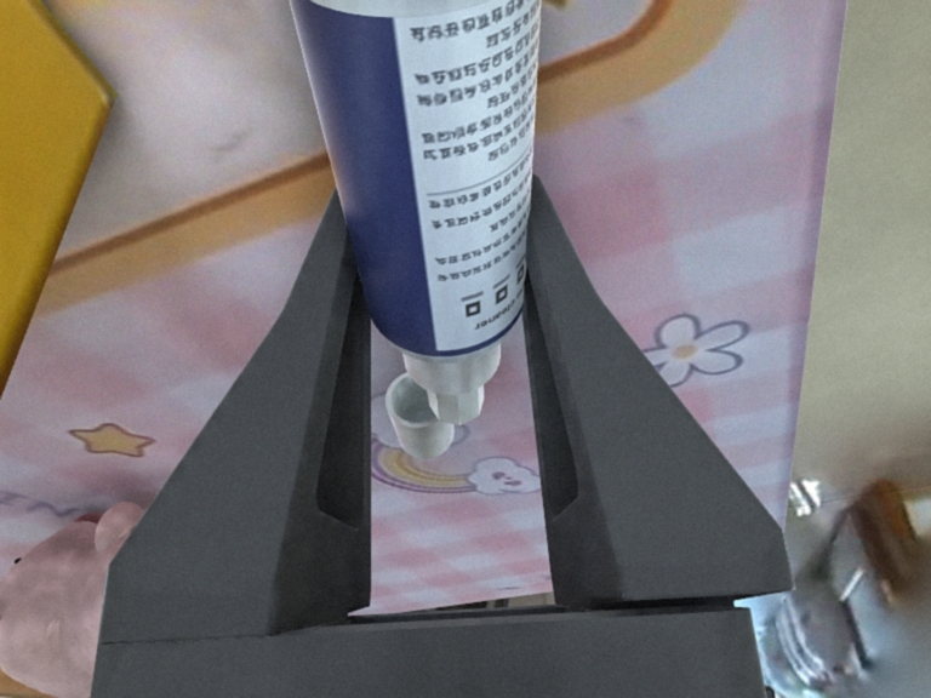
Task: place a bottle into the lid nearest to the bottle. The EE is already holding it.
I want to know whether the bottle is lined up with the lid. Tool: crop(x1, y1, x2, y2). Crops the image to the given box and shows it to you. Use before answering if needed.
crop(340, 280, 600, 540)
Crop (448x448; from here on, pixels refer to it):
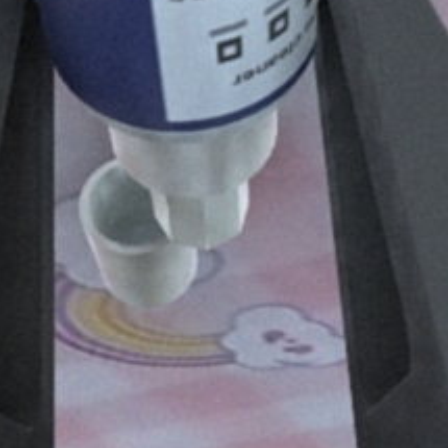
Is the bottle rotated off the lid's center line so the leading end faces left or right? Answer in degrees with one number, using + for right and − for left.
0
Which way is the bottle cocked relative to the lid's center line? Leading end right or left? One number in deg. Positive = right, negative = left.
0
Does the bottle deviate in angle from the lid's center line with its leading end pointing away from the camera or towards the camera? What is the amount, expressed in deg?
2° towards
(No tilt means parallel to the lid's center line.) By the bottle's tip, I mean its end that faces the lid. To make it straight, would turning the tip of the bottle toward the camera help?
No
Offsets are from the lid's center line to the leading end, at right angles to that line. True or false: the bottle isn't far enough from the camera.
True
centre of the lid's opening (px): (136, 202)
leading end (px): (201, 209)
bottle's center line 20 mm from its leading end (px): (194, 132)
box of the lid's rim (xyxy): [89, 161, 185, 245]
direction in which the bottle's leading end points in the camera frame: [0.04, 0.58, 0.82]
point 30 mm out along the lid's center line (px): (114, 94)
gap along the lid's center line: 11 mm
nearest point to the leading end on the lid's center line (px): (129, 167)
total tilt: 2°
